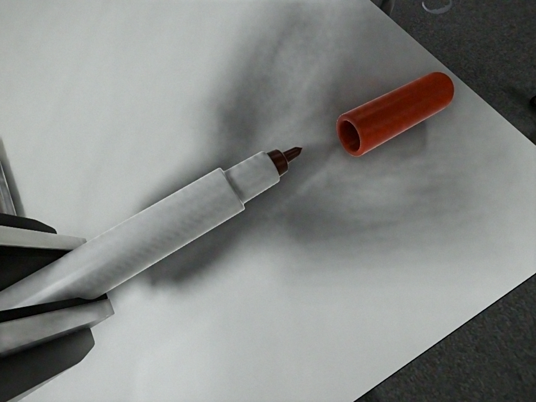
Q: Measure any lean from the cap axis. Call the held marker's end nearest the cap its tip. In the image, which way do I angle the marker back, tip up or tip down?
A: Tip down
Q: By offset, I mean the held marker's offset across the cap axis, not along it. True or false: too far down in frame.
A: False
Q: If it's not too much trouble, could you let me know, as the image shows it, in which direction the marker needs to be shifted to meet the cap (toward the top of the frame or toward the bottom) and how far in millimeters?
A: Toward the bottom of the frame, 3.9 mm
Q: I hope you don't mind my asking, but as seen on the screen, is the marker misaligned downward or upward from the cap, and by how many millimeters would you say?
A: Upward, 3.9 mm
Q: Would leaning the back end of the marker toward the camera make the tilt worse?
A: Yes
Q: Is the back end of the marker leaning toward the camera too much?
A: Yes
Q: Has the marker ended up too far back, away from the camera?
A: No
